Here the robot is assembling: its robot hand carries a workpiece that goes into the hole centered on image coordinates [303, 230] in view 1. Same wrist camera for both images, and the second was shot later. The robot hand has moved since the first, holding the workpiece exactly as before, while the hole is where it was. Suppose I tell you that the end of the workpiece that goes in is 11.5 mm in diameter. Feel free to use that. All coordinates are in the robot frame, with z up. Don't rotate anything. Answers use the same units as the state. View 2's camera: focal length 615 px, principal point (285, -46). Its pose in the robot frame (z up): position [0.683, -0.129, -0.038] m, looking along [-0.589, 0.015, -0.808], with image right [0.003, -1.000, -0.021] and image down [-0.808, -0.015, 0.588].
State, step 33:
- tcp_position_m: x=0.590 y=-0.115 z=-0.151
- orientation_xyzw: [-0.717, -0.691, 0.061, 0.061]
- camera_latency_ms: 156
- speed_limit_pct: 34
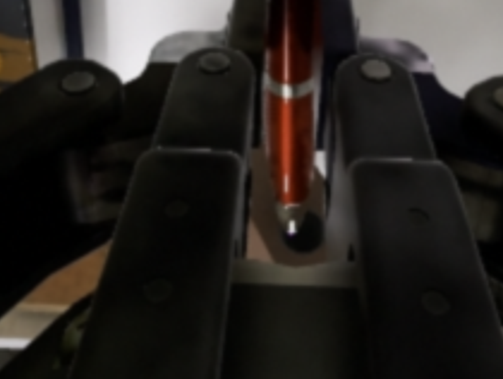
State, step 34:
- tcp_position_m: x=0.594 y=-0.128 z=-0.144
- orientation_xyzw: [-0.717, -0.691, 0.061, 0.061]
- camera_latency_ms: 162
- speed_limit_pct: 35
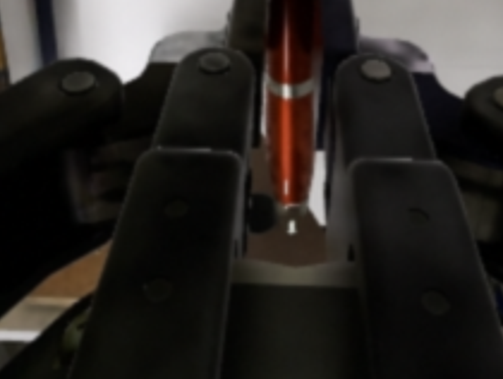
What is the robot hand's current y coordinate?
-0.128 m
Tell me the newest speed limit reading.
35%
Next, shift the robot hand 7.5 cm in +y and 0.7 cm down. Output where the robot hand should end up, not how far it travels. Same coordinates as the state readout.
x=0.594 y=-0.053 z=-0.151
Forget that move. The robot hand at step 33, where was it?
x=0.590 y=-0.115 z=-0.151
